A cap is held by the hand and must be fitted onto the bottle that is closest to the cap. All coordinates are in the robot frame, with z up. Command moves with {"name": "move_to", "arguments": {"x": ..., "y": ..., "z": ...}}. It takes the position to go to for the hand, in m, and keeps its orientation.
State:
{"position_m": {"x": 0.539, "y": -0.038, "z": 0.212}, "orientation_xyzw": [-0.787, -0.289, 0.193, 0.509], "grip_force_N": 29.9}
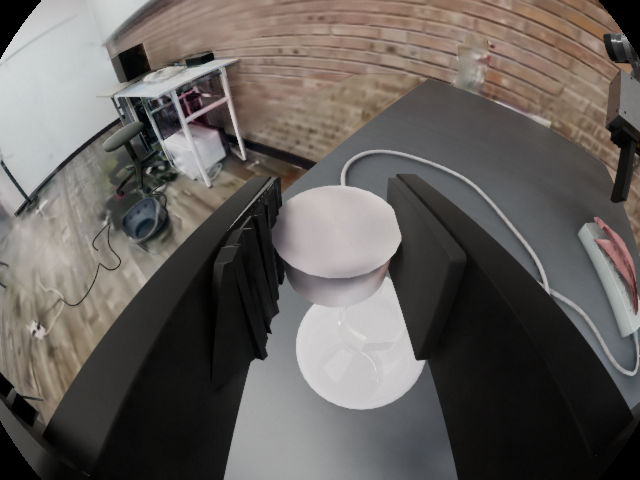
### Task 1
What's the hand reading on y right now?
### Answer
-0.038 m
